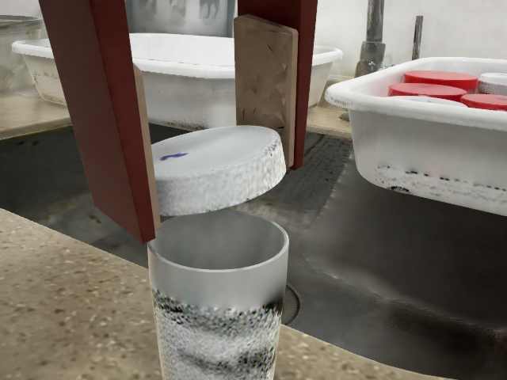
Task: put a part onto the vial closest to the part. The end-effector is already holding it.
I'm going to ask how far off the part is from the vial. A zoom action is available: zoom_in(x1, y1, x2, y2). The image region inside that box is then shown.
zoom_in(90, 100, 350, 360)
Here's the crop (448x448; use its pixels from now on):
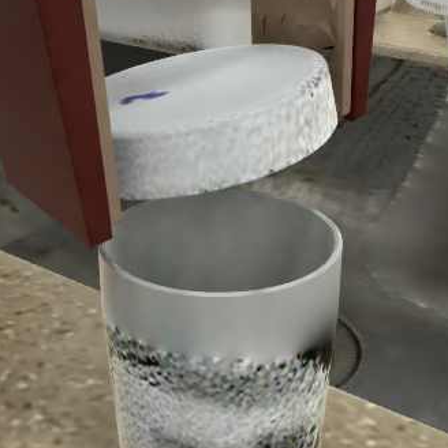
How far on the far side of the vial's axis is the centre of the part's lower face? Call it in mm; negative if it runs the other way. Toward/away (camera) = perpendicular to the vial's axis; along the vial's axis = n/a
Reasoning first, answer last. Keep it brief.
Bottom at [203, 142], vial at [221, 234]
Gap along the axis ≈ 14.6 mm
Pushed straight on, it lands at [204, 226]
Its miss has a component of 8.2 px away from the camera
Scale that way ≈ 2.64 px/mm
Offset = 8.2 / 2.64 = 3.1 mm
Final answer: 3.1
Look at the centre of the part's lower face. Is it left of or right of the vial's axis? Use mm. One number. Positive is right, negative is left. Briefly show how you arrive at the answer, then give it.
Bottom at [203, 142], vial at [221, 234]
Gap along the axis ≈ 14.6 mm
Pushed straight on, it lands at [204, 226]
Its miss has a component of 17.5 px left
Scale that way ≈ 6.19 px/mm
Offset = 17.5 / 6.19 = 2.8 mm
Final answer: -2.8
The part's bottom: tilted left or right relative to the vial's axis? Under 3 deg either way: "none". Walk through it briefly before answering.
Bottom at [203, 142]
10 mm back along its center line: [190, 82]
If it were straight, that would be at [203, 81]
The difference has a component of 13.0 px left
At about 6.53 px/mm, that's 13.0 / 6.53 = 2.0 mm
Its top leans asin(2.0 / 10) = 12° that way, so its bottom points right
Final answer: Right
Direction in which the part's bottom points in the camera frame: [0.17, 0.92, 0.35]
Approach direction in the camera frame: [-0.03, 0.94, 0.35]
